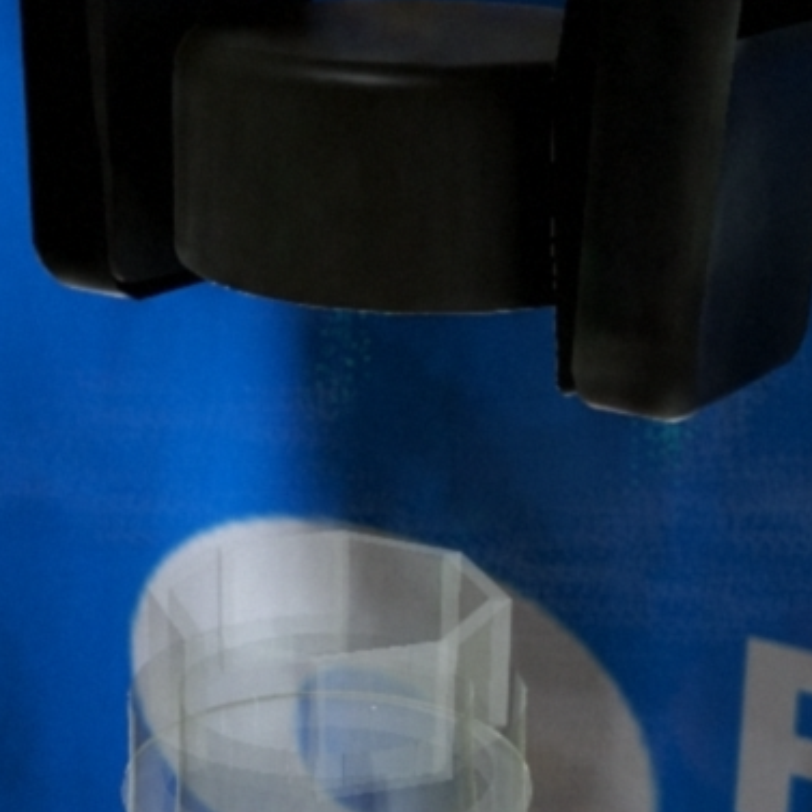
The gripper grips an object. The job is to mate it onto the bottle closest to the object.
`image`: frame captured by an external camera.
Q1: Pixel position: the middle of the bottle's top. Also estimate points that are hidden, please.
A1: (329, 590)
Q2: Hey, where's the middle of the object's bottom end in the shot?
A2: (423, 251)
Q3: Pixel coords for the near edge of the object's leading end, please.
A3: (427, 316)
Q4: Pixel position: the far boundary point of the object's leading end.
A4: (420, 197)
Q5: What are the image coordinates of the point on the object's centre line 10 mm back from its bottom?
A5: (424, 85)
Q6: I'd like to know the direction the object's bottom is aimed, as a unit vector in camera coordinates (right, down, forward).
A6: [-0.03, 0.92, 0.38]
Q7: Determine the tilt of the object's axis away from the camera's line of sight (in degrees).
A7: 76
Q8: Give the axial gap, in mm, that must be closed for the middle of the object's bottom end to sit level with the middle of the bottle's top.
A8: 25.6 mm
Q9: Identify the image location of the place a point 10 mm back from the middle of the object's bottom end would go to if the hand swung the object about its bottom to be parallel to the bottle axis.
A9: (428, 86)
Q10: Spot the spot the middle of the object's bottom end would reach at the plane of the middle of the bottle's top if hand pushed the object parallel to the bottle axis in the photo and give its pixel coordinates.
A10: (413, 634)
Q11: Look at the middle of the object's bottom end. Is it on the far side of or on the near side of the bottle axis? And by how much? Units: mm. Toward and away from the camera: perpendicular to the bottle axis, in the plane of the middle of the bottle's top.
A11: 7.2 mm to the near side
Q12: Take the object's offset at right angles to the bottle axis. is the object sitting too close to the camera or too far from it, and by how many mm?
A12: too close to the camera, 7.2 mm
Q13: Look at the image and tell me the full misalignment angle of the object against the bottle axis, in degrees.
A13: 1
